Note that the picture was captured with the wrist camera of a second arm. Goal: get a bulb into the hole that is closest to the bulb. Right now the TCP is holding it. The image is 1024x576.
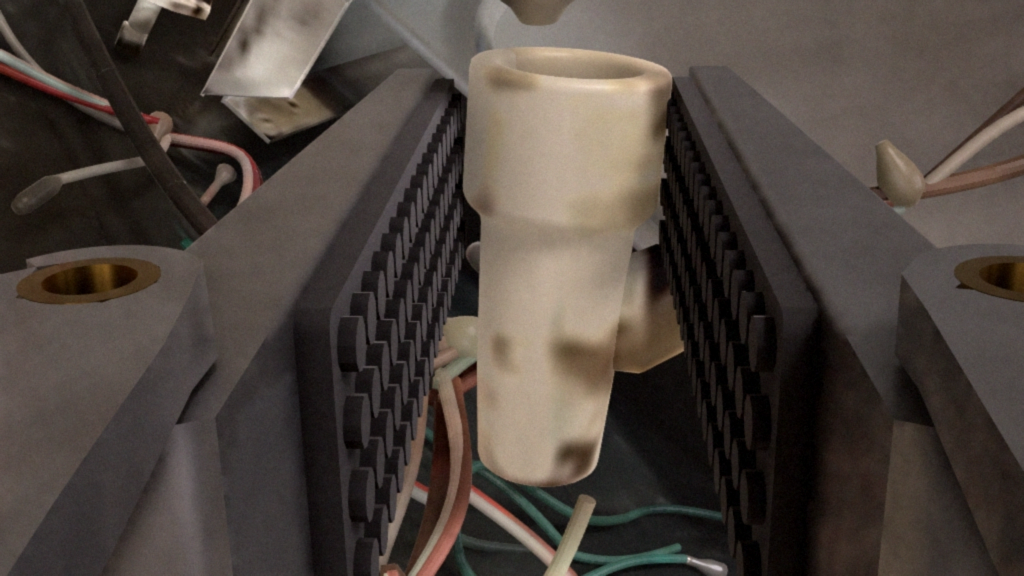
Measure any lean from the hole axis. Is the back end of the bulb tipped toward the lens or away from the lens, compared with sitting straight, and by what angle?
Toward the lens, 9°

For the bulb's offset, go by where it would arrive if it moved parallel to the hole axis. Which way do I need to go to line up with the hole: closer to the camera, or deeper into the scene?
Deeper into the scene.

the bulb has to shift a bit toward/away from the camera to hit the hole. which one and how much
away, 4.2 mm

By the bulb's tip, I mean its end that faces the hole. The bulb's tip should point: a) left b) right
a
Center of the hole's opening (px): [571, 63]
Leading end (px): [538, 21]
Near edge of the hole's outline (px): [571, 76]
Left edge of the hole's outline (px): [498, 57]
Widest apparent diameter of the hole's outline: 145 px
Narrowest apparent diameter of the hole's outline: 25 px
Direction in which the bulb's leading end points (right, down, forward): [0.03, 0.87, 0.50]
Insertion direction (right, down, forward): [-0.07, 0.93, 0.35]
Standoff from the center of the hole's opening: 4.6 mm
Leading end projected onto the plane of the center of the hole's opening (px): [535, 67]
